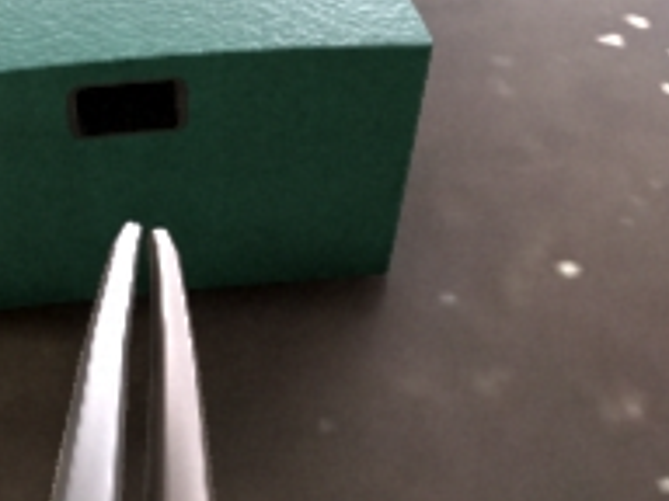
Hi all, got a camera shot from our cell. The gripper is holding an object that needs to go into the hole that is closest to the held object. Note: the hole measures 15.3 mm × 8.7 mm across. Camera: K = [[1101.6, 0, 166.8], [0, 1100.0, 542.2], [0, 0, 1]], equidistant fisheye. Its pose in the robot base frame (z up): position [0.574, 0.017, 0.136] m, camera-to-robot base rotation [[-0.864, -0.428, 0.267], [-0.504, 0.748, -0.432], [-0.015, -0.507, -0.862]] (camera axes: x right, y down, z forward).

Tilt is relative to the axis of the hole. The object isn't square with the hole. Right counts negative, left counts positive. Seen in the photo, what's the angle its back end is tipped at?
6°
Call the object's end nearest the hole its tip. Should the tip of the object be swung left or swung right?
It should be swung left.
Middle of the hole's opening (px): (128, 108)
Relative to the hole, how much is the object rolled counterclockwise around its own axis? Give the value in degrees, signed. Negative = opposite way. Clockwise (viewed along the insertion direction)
-14
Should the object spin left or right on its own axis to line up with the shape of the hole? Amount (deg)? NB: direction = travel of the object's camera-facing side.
Left, 14 degrees
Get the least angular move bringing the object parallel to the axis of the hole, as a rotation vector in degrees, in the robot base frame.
[-8, -6, 7]
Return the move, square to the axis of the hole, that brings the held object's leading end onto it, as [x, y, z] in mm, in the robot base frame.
[-0.6, -0.5, -2.8]
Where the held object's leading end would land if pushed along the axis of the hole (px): (121, 94)
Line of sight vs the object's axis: 34 degrees
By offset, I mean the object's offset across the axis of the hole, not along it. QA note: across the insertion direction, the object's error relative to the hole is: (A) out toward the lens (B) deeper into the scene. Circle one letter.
A
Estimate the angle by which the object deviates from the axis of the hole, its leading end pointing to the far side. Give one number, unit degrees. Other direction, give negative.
10
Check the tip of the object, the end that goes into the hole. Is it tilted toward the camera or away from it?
Away from it
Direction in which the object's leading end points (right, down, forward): [0.01, -0.77, 0.64]
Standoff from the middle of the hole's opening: 30 mm
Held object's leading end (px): (145, 233)
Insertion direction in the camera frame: [-0.12, -0.85, 0.51]
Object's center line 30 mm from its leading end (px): (138, 397)
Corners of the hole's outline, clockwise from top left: (72, 89), (181, 80), (181, 127), (76, 137)
